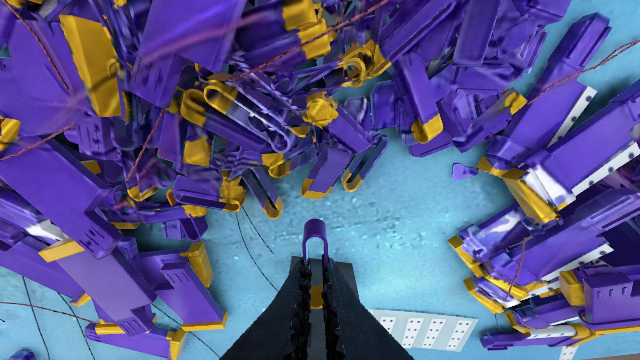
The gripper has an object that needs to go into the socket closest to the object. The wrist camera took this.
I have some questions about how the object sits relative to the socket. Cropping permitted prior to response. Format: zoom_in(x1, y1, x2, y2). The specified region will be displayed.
zoom_in(210, 150, 420, 360)
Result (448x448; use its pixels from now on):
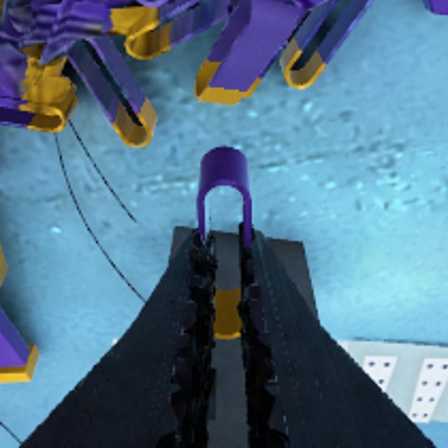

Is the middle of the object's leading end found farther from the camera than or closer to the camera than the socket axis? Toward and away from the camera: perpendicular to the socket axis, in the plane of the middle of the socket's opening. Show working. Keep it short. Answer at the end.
Leading end at (227, 316), socket at (194, 390)
Gap along the axis ≈ 31.0 mm
Pushed straight in, it lands at (205, 405)
Its miss has a component of 10.3 px closer to the camera
Scale that way ≈ 4.31 px/mm
Offset = 10.3 / 4.31 = 2.4 mm
So: Closer

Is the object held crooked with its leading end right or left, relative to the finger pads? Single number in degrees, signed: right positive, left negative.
0

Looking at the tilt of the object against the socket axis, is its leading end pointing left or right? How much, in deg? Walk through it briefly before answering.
Leading end at (227, 316)
30 mm back along its center line: (224, 205)
If it were straight, that would be at (253, 207)
The difference has a component of 28.1 px left
At about 5.18 px/mm, that's 28.1 / 5.18 = 5.4 mm
Its tail end leans asin(5.4 / 30) = 10° that way, so its leading end points right
So: 10° right

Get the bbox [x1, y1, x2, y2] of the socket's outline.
[169, 364, 216, 420]

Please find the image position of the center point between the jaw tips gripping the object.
(226, 250)

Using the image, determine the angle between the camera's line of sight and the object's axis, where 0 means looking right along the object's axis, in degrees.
38

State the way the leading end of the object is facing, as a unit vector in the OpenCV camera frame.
[0.01, 0.93, 0.37]

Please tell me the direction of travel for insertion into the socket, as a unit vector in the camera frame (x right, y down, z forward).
[-0.18, 0.91, 0.37]
